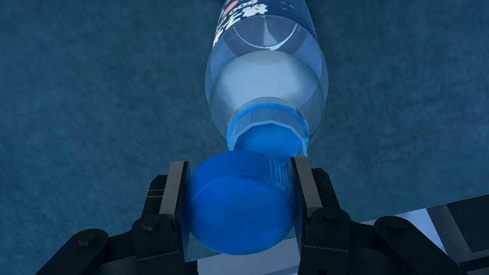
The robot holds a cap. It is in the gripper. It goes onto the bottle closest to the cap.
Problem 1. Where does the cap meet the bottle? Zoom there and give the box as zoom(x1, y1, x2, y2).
zoom(120, 65, 330, 275)
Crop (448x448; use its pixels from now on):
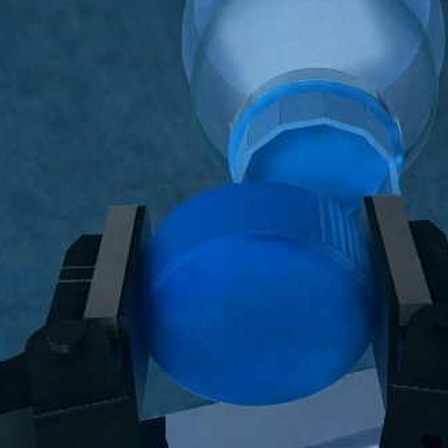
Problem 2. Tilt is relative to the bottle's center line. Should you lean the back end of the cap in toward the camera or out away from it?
toward
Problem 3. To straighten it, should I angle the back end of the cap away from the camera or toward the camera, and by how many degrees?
Toward the camera, 5 degrees
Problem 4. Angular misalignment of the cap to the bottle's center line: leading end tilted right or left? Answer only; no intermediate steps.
Left
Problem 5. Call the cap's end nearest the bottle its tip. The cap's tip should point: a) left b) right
b
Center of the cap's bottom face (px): (257, 269)
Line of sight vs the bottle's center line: 33°
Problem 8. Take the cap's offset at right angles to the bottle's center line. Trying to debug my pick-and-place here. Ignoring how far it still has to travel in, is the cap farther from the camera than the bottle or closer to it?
Closer
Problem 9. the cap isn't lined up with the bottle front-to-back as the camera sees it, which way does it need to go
back, away from the camera
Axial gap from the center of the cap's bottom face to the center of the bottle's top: 32.5 mm
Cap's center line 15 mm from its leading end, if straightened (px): (254, 324)
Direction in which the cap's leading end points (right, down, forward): [-0.04, -0.58, 0.81]
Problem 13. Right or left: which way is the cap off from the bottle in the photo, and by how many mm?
Left, 11.4 mm
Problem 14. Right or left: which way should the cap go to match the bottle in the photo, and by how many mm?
Right, 11.4 mm
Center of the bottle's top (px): (316, 191)
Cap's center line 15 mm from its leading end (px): (259, 330)
